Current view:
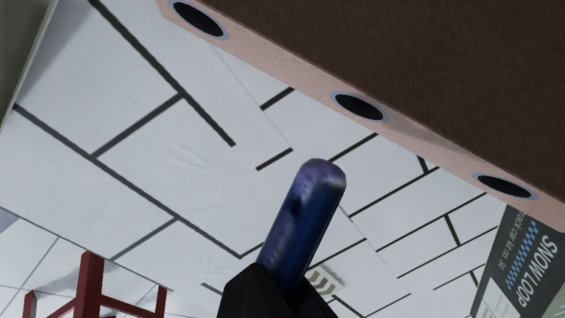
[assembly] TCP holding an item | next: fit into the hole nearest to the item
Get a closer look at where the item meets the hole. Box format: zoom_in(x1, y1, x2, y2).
zoom_in(230, 30, 510, 310)
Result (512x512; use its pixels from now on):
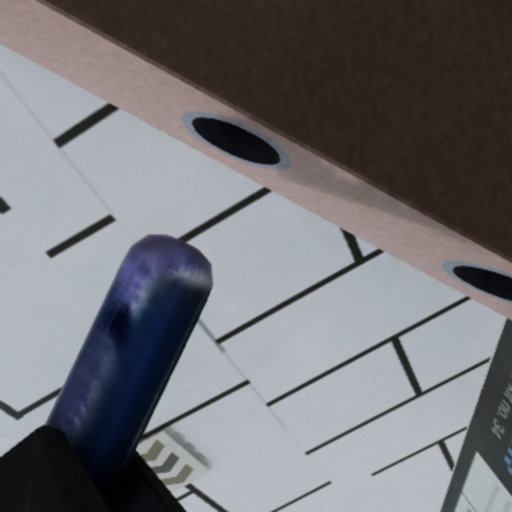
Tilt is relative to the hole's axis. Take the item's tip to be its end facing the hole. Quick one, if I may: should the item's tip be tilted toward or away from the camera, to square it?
Away
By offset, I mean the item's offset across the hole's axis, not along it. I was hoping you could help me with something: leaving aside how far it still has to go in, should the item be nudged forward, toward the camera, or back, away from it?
back
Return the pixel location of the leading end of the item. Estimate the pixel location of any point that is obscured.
(182, 242)
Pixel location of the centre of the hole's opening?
(235, 141)
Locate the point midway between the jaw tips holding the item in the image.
(64, 454)
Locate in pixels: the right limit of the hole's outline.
(279, 162)
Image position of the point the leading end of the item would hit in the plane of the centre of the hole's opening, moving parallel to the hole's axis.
(237, 130)
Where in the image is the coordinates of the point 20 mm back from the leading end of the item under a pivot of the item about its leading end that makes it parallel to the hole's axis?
(126, 357)
